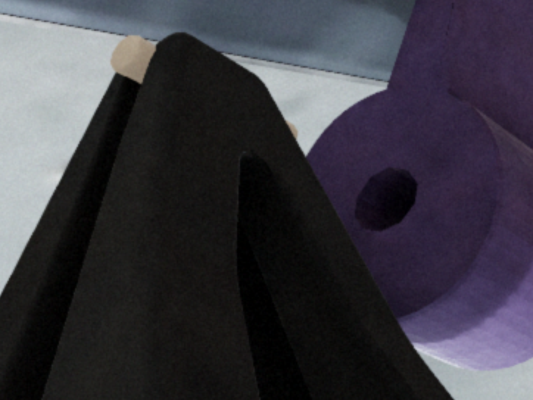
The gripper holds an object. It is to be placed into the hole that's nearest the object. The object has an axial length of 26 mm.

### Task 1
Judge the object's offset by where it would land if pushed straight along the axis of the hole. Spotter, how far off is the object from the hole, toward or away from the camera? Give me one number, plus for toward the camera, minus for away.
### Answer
-3.9 mm
